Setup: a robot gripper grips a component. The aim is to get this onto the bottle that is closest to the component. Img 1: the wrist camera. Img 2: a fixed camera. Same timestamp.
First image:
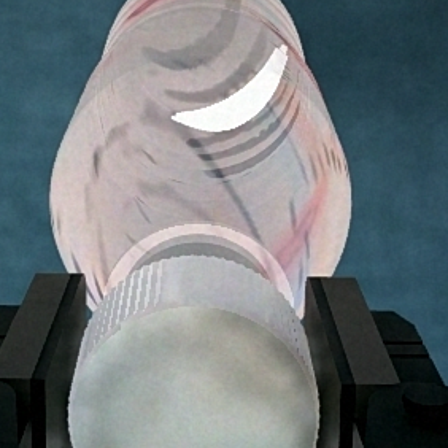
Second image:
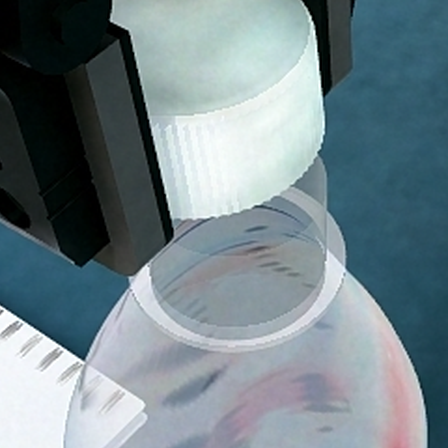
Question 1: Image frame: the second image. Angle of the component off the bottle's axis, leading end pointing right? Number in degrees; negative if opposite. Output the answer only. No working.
3.6
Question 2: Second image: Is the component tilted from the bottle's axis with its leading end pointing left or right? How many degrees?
Right, 3.6 degrees
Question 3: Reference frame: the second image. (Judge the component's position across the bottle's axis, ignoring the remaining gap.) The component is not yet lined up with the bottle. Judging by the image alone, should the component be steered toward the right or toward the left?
Toward the right
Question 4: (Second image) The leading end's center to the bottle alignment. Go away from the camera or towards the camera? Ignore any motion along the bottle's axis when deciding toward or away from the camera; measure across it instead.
Towards
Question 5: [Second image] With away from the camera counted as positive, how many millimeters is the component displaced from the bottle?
2.9 mm
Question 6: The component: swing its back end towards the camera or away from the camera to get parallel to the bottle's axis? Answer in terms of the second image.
Towards
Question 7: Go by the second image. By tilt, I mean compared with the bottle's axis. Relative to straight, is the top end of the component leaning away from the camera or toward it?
It leans 3.6 degrees away from the camera.
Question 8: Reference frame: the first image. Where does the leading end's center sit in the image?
[194, 364]
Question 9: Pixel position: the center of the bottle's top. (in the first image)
[197, 315]
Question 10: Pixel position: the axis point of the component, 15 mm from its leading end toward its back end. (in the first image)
[193, 413]
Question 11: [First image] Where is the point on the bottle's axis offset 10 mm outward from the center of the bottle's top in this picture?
[197, 345]
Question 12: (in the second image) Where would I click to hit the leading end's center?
[203, 132]
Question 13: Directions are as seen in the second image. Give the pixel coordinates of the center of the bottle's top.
[238, 255]
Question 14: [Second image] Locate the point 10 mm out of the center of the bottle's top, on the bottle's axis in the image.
[235, 212]
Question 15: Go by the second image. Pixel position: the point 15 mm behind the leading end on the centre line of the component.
[188, 47]
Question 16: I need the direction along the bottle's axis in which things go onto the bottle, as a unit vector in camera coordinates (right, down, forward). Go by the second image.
[-0.13, 0.65, 0.75]
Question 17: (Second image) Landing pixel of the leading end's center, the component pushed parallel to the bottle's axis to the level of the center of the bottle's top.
[213, 242]
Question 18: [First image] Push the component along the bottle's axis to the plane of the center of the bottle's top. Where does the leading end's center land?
[196, 290]
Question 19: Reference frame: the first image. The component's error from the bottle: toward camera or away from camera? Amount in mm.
Toward camera, 4.5 mm.
